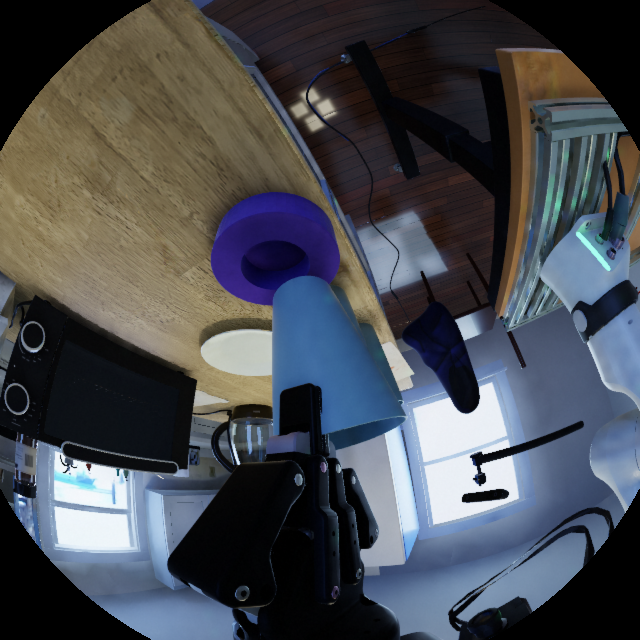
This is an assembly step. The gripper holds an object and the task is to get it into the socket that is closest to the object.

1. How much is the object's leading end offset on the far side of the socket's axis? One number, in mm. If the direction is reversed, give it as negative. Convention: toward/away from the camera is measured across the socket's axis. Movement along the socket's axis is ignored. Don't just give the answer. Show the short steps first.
Leading end at [302, 296], socket at [275, 267]
Gap along the axis ≈ 19.8 mm
Pushed straight in, it lands at [300, 280]
Its miss has a component of 14.1 px away from the camera
Scale that way ≈ 0.76 px/mm
Offset = 14.1 / 0.76 = 18.6 mm
Answer: 18.6
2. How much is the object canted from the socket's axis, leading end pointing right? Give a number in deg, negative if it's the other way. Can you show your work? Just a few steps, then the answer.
Leading end at [302, 296]
50 mm back along its center line: [314, 343]
If it were straight, that would be at [306, 347]
The difference has a component of 7.9 px right
At about 1.29 px/mm, that's 7.9 / 1.29 = 6.1 mm
Its rear end leans asin(6.1 / 50) = 7° that way, so its leading end points left
Answer: -7
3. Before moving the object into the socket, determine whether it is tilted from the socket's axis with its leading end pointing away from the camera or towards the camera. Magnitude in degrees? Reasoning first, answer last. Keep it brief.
Leading end at [302, 296]
50 mm back along its center line: [314, 343]
If it were straight, that would be at [306, 347]
The difference has a component of 2.5 px towards the camera
At about 0.59 px/mm, that's 2.5 / 0.59 = 4.2 mm
Its rear end leans asin(4.2 / 50) = 5° that way, so its leading end points away from the camera
Answer: 5° away
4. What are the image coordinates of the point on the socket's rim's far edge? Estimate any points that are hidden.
[277, 289]
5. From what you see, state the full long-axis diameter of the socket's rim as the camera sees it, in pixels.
69
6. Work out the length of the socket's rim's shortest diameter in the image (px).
49
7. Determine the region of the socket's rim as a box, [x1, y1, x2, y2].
[240, 240, 310, 289]
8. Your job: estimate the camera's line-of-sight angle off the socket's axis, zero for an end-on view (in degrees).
45
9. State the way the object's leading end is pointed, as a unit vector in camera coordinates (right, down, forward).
[-0.24, -0.77, 0.59]
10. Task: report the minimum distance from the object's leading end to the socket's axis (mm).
29.3
